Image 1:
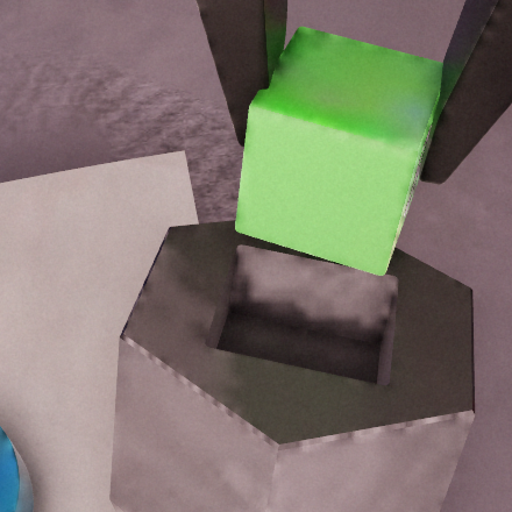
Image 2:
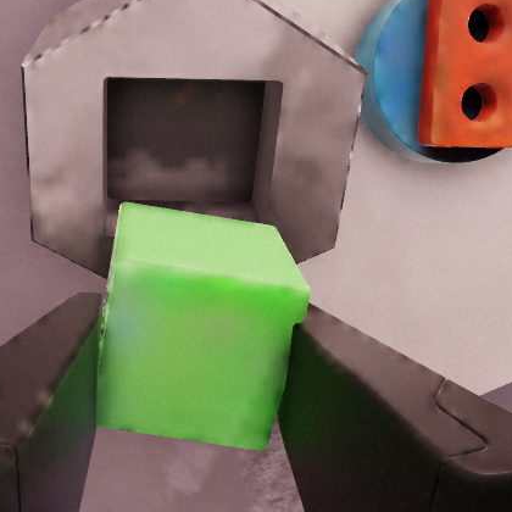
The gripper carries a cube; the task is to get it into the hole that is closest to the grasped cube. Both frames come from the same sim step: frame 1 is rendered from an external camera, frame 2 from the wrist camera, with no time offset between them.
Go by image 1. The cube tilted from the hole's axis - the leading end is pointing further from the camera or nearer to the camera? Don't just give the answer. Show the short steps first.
If it were straight, the cube would be seen about 58° from end-on
It's seen about 50° from end-on
Its rear end leans 58 - 50 = 8° nearer to the camera, so its leading end points further from the camera
=> Further

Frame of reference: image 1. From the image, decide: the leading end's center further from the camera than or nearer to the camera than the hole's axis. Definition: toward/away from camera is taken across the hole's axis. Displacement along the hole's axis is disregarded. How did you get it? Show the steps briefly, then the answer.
Image 1: leading end at [328, 208], hole at [307, 309]
Image 2: leading end at [184, 283], hole at [188, 163]
Let g be the gap along the axis, d the offset away from image 1's camera, and s the offset to the right in image 1
s ≈ 0.0 mm
In image 1 it looks 18.6 mm out along the axis: 0.79 g + 0.62 d = 18.6
In image 2 it looks 20.9 mm out along the axis: 0.38 g + 0.91 d - 0.18 s = 20.9
Solving: g = 8.2 mm, d = 19.5 mm
=> Further

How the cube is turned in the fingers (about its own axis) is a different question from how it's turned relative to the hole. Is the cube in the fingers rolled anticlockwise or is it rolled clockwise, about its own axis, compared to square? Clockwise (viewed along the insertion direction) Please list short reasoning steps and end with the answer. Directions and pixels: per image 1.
Across its leading end, its midline runs from [257, 187] to [401, 230]
Square in the fingers, that would run from [255, 194] to [402, 223]
So it's rolled about 8° clockwise
=> Clockwise

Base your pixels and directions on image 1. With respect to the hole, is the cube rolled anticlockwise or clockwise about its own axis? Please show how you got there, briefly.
Across its leading end, its midline runs from [257, 187] to [401, 230]
Matched to the hole, that would run from [255, 194] to [402, 223]
So it's rolled about 8° clockwise
=> Clockwise
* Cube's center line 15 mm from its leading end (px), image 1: [342, 142]
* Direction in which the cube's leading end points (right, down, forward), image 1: [-0.07, 0.72, 0.69]
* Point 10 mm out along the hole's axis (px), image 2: [191, 186]
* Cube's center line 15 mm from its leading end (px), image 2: [189, 322]
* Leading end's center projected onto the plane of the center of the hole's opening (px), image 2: [181, 260]
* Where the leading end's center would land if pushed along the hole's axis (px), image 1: [320, 245]
